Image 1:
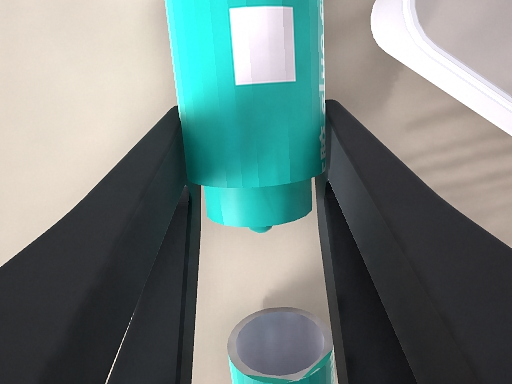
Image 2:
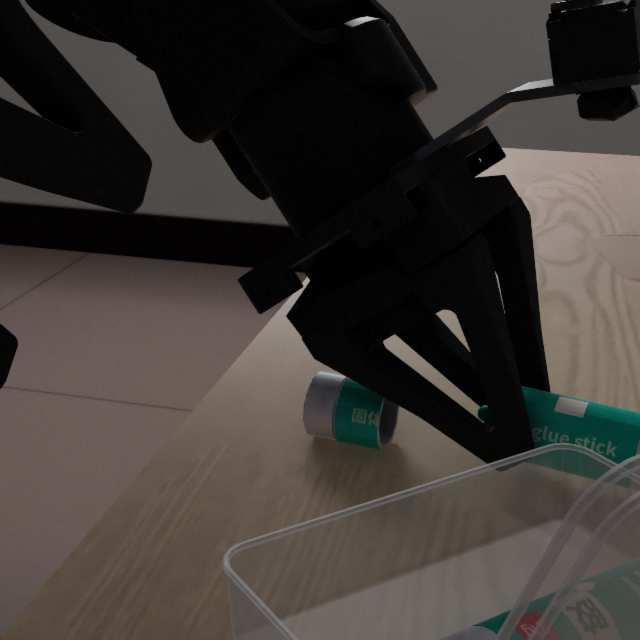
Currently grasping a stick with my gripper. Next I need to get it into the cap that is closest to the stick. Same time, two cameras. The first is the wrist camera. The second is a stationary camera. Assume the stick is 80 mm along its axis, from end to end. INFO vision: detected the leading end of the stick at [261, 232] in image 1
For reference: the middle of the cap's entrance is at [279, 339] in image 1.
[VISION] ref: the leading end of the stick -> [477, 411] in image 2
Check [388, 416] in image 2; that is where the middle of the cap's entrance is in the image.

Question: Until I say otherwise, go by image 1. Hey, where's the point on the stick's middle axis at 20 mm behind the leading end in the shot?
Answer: [253, 126]
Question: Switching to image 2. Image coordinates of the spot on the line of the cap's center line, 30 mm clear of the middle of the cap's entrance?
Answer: [470, 431]
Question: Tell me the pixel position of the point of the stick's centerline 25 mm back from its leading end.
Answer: [548, 428]
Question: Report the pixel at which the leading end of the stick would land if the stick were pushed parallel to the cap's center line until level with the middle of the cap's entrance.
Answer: [390, 396]
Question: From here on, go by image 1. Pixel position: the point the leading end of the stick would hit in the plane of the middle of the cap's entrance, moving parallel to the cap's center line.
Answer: [274, 364]
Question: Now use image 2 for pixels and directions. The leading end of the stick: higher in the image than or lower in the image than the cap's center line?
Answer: Higher
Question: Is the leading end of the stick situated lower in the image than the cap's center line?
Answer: No
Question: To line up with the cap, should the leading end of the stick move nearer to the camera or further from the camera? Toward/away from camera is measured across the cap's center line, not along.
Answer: Further
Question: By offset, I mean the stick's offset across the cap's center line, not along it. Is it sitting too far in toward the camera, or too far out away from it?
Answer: Too far in toward the camera
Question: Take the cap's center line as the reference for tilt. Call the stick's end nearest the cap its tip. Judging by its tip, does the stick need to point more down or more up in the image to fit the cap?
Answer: down
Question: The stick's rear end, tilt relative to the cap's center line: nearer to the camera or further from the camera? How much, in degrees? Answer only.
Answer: 0 degrees
